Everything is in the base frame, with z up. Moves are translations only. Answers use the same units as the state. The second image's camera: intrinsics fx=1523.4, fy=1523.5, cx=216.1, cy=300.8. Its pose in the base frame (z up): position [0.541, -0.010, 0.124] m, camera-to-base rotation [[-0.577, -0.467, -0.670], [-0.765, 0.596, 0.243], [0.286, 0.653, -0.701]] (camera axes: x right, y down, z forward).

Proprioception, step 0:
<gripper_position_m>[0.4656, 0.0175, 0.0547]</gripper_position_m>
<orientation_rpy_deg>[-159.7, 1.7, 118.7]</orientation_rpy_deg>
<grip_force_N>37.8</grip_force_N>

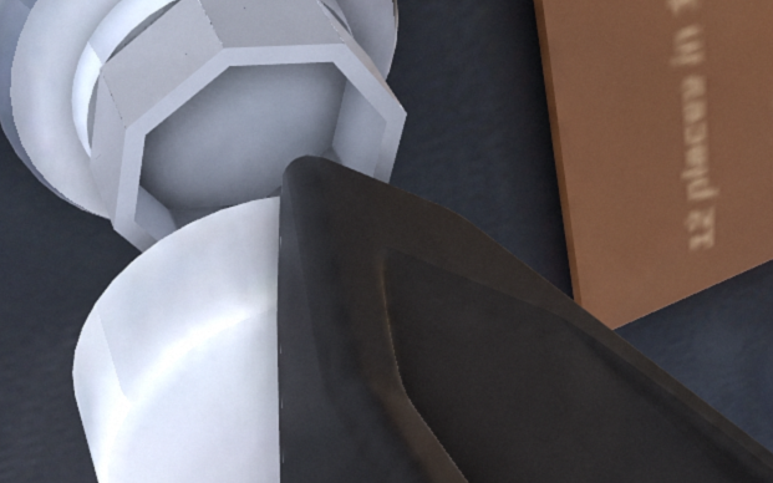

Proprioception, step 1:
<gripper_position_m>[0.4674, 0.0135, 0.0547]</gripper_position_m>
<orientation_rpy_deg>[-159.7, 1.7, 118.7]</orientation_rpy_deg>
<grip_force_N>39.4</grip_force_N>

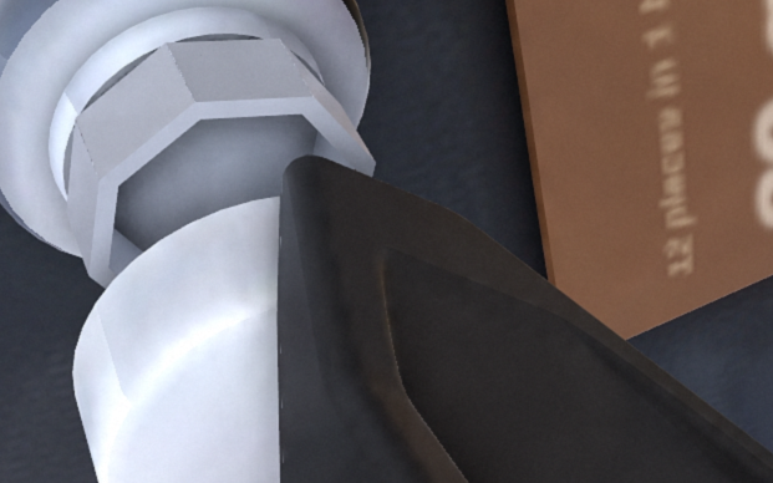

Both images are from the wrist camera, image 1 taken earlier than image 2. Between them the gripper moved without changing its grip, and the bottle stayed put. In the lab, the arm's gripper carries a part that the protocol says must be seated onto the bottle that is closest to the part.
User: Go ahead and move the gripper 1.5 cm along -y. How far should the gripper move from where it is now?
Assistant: [0.0000, -0.0150, 0.0000]
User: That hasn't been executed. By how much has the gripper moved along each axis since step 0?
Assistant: [0.0018, -0.0040, 0.0000]
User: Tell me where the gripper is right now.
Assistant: [0.4674, 0.0135, 0.0547]
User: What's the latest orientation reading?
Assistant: [-159.7, 1.7, 118.7]
